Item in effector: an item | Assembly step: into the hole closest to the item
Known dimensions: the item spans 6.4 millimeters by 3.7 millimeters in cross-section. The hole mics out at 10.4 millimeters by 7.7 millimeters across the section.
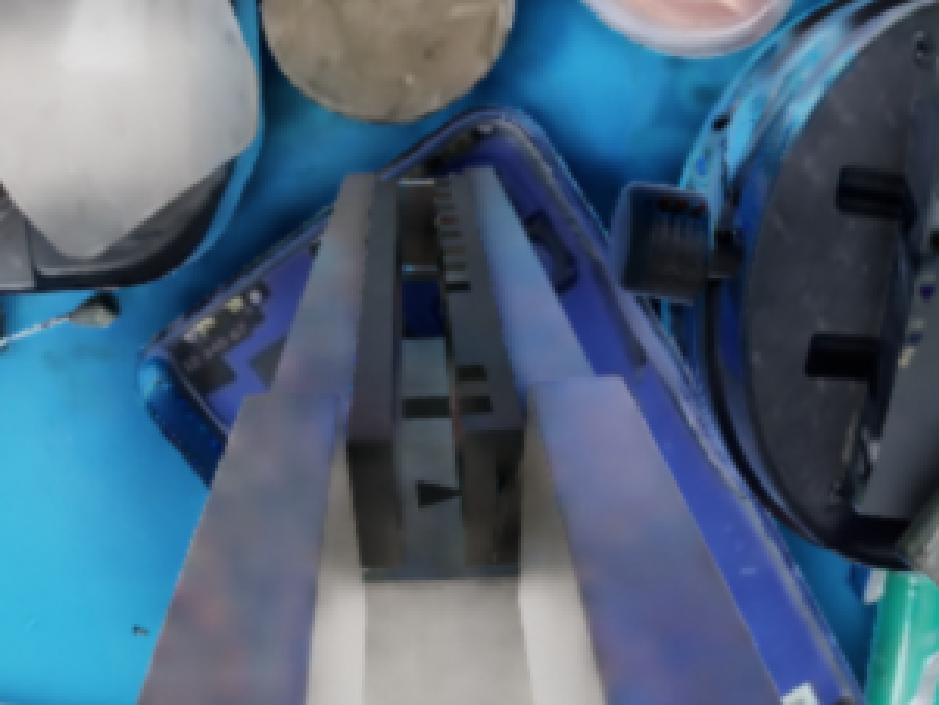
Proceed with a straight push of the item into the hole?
No. Roll the item 6° clockwise, as seen from its tail end. Then slide it straight in.

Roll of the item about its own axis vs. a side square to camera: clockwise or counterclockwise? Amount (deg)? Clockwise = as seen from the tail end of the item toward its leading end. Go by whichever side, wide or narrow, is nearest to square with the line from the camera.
Unclear from this view: probably between 12° clockwise and 18° counterclockwise. A closer look or another angle would help.

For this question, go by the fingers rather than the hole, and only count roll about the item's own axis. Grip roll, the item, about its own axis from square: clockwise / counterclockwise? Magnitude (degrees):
Unclear from this view: probably between 17° clockwise and 12° counterclockwise. A closer look or another angle would help.

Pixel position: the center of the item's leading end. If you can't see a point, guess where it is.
(423,279)

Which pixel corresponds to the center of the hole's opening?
(430,407)

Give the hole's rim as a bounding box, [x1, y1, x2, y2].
[390, 395, 471, 419]

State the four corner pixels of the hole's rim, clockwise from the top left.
(391,398), (467,395), (471,416), (390,419)

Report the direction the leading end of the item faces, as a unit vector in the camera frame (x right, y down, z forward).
[0.04, 0.98, 0.18]

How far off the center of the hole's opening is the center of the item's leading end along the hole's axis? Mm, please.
17.3 mm

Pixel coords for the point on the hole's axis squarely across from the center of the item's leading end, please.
(425,280)

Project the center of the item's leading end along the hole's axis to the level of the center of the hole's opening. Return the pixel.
(428,405)
